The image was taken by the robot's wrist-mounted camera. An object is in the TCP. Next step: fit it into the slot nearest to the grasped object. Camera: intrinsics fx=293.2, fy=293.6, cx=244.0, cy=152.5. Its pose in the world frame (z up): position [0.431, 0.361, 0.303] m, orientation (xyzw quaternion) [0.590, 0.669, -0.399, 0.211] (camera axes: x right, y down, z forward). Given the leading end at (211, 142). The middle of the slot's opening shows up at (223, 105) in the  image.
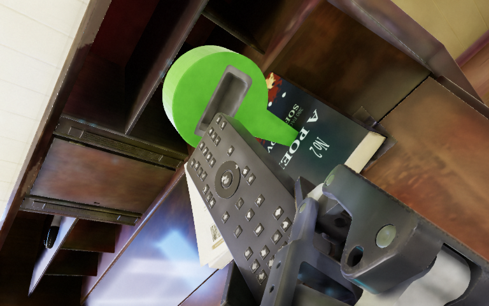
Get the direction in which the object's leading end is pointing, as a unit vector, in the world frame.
[-0.57, -0.82, 0.08]

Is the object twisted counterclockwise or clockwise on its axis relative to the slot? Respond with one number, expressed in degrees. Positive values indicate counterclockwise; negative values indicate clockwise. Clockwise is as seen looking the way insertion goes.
1

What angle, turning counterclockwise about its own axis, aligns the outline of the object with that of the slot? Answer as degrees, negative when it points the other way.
-1

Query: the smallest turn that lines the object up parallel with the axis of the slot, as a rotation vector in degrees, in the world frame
[4, -2, 7]

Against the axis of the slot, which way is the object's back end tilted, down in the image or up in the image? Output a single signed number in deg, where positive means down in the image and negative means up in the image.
8

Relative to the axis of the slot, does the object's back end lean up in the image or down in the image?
Down

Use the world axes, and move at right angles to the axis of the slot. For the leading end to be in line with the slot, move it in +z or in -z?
-z

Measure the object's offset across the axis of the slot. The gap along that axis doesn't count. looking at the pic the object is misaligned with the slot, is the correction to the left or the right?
to the right

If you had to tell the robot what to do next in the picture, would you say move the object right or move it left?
I'd say move it right.

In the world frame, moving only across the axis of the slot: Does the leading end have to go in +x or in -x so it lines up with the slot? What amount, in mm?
-x, 25.3 mm

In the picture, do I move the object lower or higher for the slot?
Move it higher in the picture.

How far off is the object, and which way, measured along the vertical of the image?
16.9 mm toward the bottom

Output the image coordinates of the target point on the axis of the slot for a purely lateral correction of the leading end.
(239, 118)

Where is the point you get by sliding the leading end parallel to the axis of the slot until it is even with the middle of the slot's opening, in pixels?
(198, 127)
